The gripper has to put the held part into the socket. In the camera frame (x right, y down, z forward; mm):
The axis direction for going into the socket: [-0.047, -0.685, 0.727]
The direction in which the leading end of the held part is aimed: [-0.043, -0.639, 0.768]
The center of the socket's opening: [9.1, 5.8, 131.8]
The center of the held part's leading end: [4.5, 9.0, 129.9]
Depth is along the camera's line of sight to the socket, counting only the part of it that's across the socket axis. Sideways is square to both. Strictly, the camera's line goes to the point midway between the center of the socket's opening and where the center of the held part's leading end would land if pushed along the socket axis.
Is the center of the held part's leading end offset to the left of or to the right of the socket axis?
left
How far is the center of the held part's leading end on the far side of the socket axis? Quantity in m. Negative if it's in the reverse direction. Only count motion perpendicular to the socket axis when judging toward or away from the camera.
0.001
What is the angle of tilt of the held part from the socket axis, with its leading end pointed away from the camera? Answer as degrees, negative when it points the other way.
4
